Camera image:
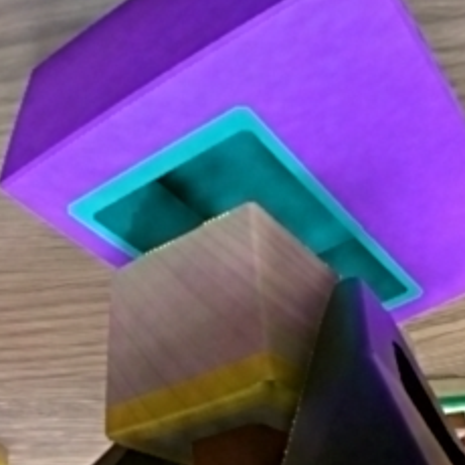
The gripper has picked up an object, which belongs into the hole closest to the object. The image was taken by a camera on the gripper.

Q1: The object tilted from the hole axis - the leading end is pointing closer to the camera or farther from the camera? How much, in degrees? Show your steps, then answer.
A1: If it were straight, the object would be seen about 60° from end-on
It's seen about 59° from end-on
Its rear end leans 60 - 59 = 1° closer to the camera, so its leading end points farther from the camera
Final answer: 1° farther
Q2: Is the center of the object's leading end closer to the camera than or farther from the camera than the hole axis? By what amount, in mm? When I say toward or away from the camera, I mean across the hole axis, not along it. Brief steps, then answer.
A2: Leading end at [279, 309], hole at [269, 262]
Gap along the axis ≈ 10.3 mm
Pushed straight in, it lands at [273, 267]
Its miss has a component of 6.2 px farther from the camera
Scale that way ≈ 2.67 px/mm
Offset = 6.2 / 2.67 = 2.3 mm
Final answer: 2.3 mm farther
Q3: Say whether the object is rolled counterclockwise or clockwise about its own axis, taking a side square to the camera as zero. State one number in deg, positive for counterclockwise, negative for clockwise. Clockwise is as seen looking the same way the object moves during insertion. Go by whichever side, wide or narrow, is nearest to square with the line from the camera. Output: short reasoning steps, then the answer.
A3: Across its leading end, its midline runs from [218, 335] to [348, 279]
Square to the camera, that would run from [202, 318] to [357, 299]
So it's rolled about 30° counterclockwise
Final answer: +30
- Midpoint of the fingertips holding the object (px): [287, 338]
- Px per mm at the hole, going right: 4.8
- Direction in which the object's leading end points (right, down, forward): [-0.17, -0.66, 0.73]
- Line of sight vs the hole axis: 56°
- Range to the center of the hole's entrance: 12.5 cm
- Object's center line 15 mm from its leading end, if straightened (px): [290, 377]
